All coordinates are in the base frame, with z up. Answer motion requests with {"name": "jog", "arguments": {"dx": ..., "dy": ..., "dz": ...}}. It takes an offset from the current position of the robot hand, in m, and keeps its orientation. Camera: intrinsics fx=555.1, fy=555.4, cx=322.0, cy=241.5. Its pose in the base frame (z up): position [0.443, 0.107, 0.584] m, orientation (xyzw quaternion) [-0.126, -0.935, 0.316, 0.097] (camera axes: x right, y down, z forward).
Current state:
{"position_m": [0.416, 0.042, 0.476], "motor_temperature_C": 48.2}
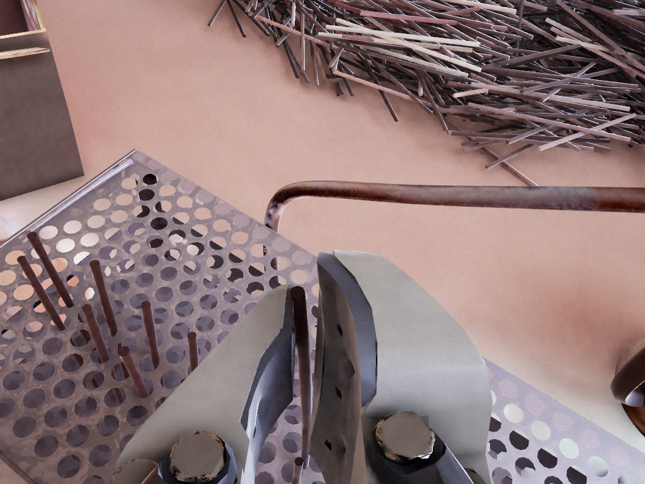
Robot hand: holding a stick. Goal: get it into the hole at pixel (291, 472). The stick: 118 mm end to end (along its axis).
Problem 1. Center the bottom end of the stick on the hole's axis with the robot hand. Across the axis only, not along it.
{"name": "jog", "arguments": {"dx": 0.005, "dy": 0.001, "dz": 0.000}}
